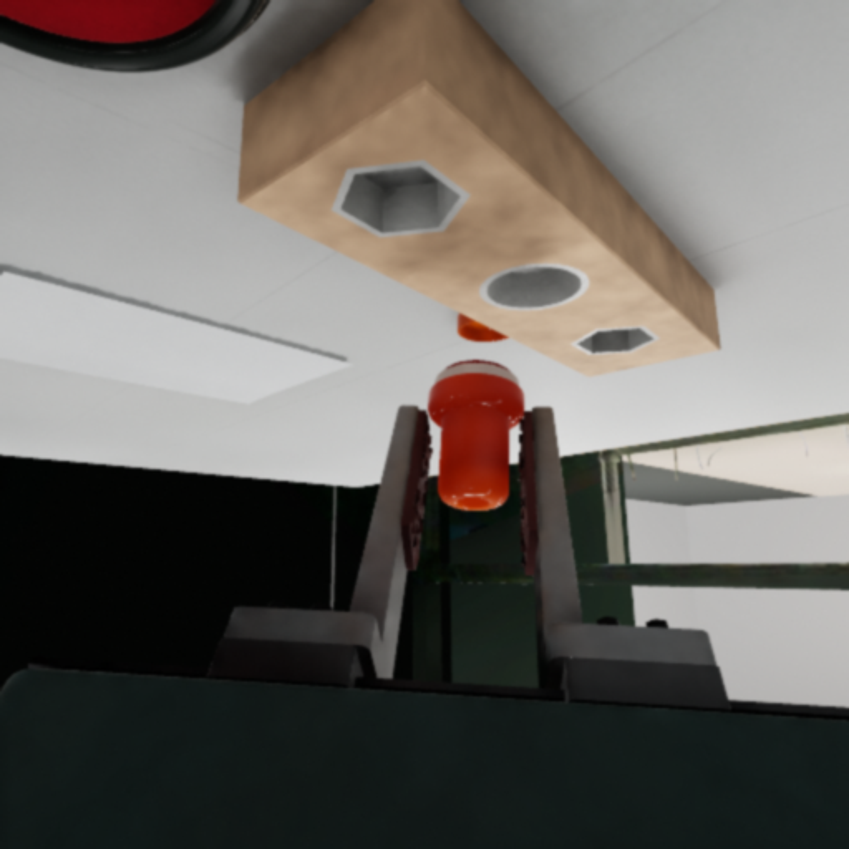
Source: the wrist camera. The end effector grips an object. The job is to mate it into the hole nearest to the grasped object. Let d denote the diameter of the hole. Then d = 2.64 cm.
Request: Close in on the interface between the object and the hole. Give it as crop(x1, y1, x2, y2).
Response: crop(330, 190, 730, 590)
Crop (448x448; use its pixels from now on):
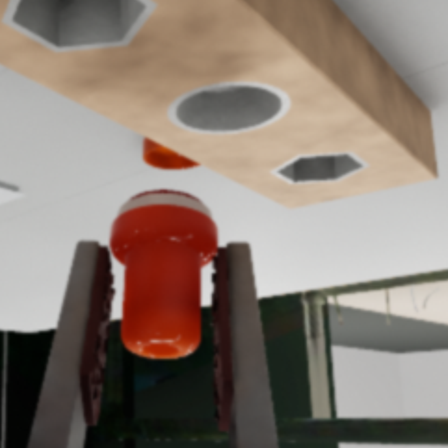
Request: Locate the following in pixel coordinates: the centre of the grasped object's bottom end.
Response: (164, 211)
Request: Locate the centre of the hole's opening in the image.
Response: (228, 110)
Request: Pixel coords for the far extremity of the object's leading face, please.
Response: (166, 232)
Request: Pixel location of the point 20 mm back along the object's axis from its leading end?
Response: (162, 286)
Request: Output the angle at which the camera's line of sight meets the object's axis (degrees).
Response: 61
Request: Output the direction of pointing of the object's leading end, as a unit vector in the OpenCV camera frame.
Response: [0.06, -0.90, 0.42]
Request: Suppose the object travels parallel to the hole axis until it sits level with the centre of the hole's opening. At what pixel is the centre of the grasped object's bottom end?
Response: (161, 109)
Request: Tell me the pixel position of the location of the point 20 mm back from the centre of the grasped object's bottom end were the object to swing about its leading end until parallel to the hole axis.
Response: (166, 292)
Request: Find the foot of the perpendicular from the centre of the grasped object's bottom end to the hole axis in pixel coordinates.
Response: (233, 211)
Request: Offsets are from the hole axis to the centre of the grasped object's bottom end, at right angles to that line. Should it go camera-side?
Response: No.
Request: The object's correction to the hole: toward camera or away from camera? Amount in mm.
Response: Away from camera, 2.8 mm.
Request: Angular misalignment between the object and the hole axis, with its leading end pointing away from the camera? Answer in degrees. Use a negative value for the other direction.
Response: 13
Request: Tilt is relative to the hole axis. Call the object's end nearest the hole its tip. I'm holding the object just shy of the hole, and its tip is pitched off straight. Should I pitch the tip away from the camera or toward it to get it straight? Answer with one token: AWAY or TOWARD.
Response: TOWARD
